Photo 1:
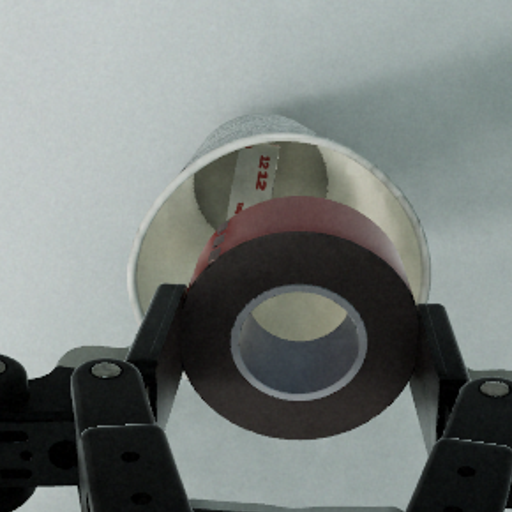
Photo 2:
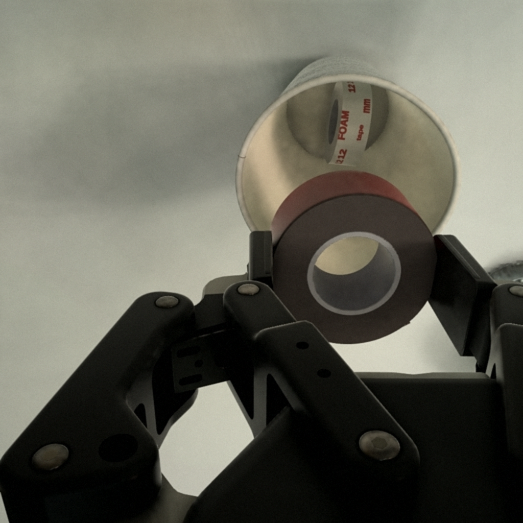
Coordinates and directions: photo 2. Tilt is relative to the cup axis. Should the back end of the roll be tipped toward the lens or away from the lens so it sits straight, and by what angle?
Away from the lens, 3°

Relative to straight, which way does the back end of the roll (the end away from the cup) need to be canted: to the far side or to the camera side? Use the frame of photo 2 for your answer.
Far side

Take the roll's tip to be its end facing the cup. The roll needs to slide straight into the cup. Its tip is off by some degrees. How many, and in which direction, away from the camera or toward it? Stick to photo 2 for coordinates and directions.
3 degrees, away from the camera.

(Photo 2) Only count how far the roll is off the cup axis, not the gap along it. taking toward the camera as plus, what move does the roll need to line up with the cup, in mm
+8.1 mm

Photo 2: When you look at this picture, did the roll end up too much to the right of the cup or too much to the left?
left

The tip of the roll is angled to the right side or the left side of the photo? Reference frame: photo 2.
It is angled to the left side.
